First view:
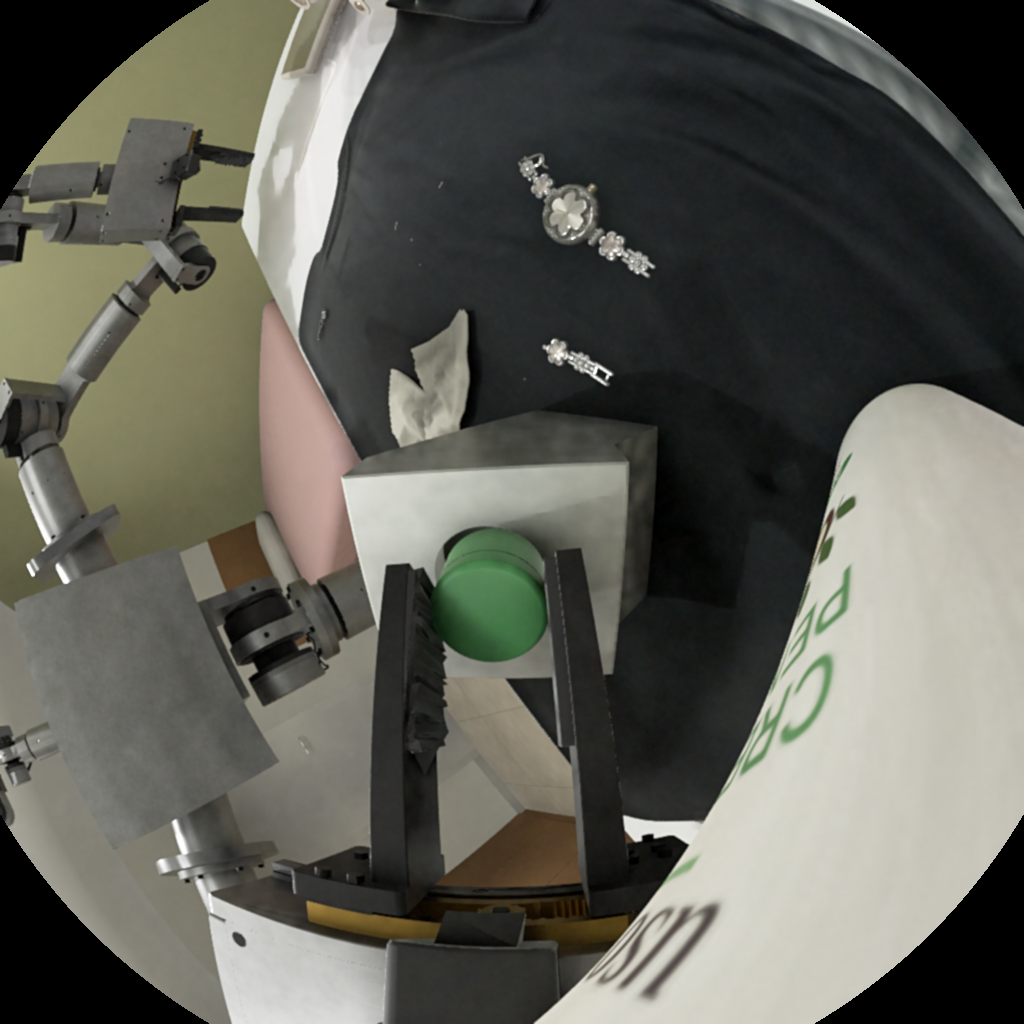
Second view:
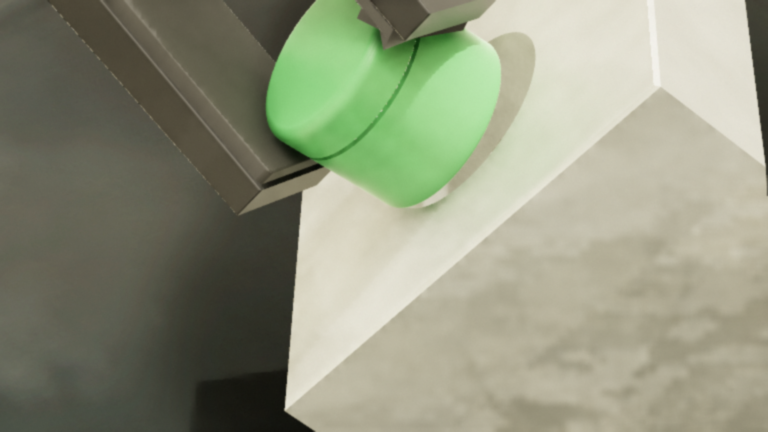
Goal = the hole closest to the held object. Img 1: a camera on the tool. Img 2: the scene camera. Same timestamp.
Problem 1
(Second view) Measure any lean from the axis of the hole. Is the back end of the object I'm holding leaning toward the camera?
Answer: Yes.
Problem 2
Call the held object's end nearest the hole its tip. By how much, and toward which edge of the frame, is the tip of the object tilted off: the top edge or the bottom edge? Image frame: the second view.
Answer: 4° toward the top edge
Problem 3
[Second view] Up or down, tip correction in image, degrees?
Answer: Down 4°
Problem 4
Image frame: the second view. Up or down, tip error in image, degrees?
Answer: Up 4°
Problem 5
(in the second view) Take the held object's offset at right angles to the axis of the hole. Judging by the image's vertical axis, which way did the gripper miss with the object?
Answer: Down
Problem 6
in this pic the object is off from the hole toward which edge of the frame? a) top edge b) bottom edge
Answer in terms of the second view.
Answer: b
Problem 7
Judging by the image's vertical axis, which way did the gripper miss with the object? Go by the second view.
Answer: Down
